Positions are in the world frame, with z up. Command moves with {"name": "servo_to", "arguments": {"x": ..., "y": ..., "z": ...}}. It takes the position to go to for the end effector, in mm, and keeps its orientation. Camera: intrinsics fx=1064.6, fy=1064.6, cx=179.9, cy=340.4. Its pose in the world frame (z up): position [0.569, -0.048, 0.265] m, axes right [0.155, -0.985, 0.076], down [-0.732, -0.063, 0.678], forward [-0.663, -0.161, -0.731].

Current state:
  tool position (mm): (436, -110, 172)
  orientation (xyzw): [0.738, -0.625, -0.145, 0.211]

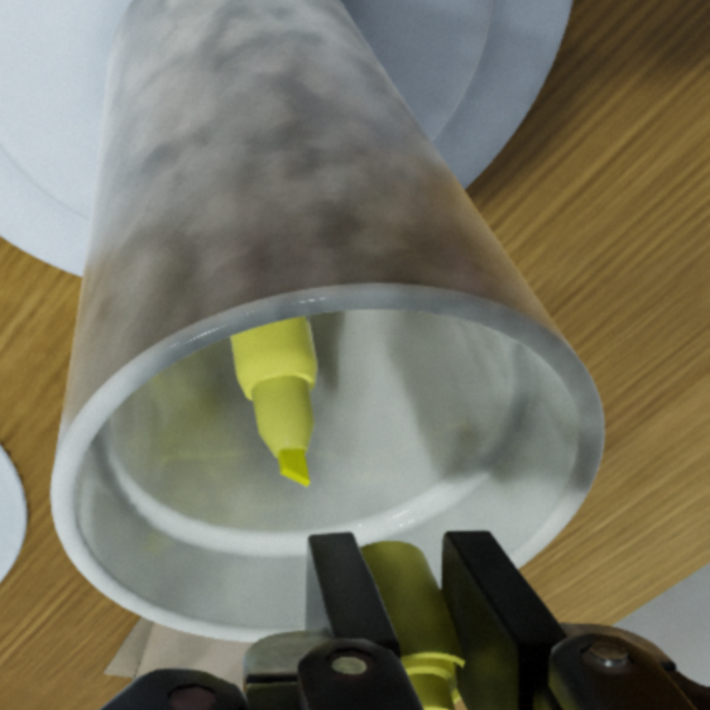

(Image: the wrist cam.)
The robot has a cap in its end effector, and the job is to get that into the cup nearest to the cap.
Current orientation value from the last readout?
[0.738, -0.625, -0.145, 0.211]

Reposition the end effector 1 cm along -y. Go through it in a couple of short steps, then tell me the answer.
Now at (436, -110, 172)
Move by (0, -10, 0)
x: 436 + 0 = 436
y: -110 - 10 = -120
z: 172 + 0 = 172
Answer: {"name": "servo_to", "arguments": {"x": 436, "y": -120, "z": 172}}

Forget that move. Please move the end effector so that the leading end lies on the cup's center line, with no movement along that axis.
{"name": "servo_to", "arguments": {"x": 441, "y": -102, "z": 172}}
